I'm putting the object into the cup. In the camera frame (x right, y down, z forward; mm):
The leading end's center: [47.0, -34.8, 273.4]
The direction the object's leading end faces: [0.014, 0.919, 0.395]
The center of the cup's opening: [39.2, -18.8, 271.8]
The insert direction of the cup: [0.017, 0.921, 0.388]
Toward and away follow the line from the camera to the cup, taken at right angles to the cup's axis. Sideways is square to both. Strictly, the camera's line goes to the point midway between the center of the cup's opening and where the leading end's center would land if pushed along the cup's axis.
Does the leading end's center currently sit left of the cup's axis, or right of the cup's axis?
Right
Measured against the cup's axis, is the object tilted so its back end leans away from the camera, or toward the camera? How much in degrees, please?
0°
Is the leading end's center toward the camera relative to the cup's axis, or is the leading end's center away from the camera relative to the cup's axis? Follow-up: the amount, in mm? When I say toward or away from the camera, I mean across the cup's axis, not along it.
Away, 8.8 mm
